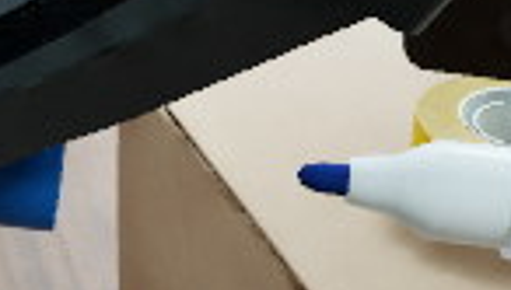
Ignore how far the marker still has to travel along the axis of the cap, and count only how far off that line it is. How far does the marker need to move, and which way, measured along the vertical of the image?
3.2 mm toward the bottom
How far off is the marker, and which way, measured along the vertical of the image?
3.2 mm toward the top
